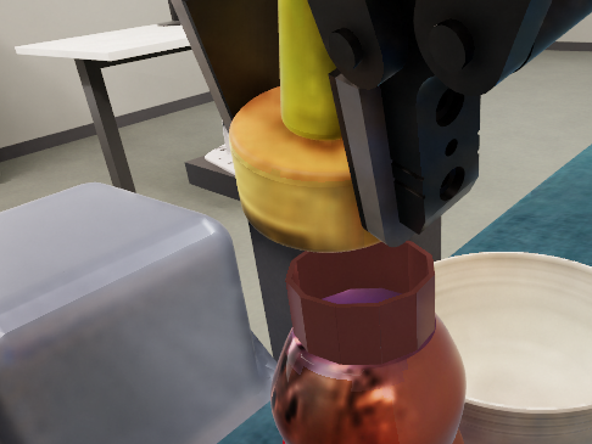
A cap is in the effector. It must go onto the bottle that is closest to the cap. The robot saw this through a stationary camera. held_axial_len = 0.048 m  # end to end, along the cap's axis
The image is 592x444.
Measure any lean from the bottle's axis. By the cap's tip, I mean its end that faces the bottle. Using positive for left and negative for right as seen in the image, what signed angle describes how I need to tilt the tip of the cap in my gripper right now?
-3°
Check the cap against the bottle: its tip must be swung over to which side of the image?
Right
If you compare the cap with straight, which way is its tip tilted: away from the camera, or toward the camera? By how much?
Away from the camera, 15 degrees
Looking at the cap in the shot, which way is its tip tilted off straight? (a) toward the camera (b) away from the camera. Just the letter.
b
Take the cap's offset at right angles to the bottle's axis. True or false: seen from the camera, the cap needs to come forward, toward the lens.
True
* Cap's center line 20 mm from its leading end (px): (327, 116)
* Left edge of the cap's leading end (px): (242, 201)
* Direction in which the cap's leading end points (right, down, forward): [0.01, 0.69, 0.72]
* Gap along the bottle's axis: 16 mm
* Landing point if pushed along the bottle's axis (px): (337, 257)
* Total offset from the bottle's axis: 8 mm
